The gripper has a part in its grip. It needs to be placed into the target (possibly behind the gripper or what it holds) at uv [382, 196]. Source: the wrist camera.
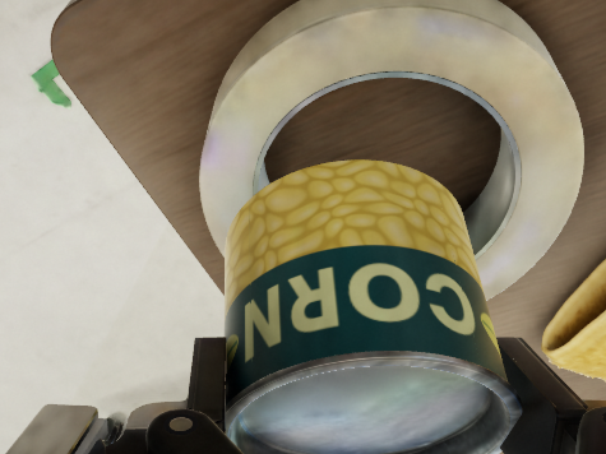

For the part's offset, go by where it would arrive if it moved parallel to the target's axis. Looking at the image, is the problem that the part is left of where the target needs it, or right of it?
It's left of it.
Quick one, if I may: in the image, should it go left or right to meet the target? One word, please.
right
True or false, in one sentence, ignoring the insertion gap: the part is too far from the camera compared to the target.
False, it is not too far from the camera.
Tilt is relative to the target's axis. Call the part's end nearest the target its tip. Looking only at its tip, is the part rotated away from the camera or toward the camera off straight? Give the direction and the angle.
Toward the camera, 12°
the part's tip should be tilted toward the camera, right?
no
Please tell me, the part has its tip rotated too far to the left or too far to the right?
Too far to the left.
